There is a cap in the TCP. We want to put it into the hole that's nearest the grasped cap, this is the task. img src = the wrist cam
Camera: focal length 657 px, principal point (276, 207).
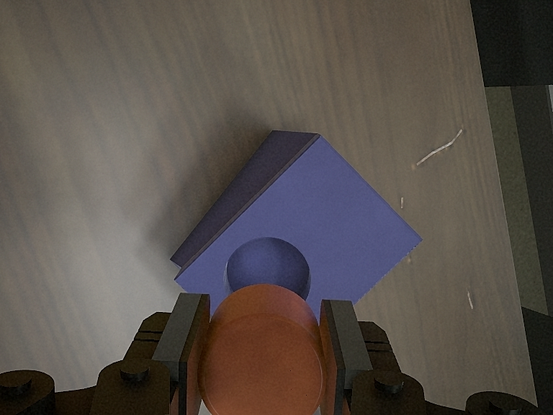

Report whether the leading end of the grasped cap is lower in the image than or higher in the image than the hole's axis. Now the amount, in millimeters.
higher, 6.7 mm
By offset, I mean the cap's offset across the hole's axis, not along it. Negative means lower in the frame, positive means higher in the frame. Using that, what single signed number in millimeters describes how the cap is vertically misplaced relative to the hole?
+6.7 mm
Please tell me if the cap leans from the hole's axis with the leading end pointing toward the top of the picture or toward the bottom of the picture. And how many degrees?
up, 0.7°
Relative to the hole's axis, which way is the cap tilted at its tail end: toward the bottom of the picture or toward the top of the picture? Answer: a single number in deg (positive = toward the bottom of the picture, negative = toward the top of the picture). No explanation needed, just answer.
0.7
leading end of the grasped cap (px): (263, 338)
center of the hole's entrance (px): (267, 280)
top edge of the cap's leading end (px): (263, 283)
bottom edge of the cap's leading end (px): (264, 391)
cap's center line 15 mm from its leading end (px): (262, 361)
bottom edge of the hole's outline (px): (267, 322)
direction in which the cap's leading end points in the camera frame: [0.00, -0.15, 0.99]
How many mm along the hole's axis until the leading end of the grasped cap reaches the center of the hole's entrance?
Hard to tell when looking along the axis: roughly 63 to 88 mm. A look from the side would settle it.
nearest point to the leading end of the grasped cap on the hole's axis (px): (260, 364)
